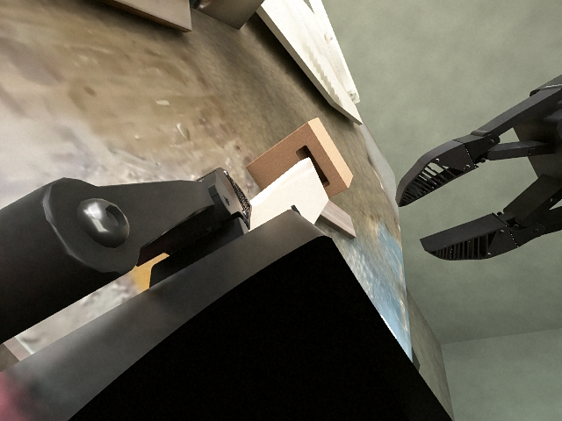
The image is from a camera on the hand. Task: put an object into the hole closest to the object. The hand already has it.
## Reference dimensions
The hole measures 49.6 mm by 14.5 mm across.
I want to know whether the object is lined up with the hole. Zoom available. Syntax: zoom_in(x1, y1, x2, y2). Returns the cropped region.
zoom_in(250, 100, 350, 200)
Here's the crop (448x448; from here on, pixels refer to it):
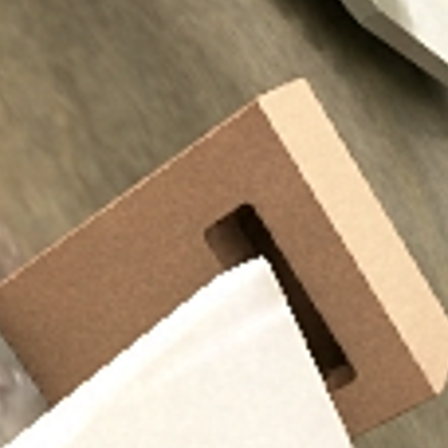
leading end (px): (286, 364)
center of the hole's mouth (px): (280, 305)
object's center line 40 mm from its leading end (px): (225, 434)
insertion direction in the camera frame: [0.35, -0.41, 0.85]
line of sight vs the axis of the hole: 21 deg
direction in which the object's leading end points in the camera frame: [0.40, -0.43, 0.81]
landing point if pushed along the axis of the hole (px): (311, 331)
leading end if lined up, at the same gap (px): (252, 336)

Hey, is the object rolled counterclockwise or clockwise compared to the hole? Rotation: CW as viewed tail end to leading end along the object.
clockwise

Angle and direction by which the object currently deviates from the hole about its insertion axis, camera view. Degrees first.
8° clockwise

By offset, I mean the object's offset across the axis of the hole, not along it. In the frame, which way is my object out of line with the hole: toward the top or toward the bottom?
bottom

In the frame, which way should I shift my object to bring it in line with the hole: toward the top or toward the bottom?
top
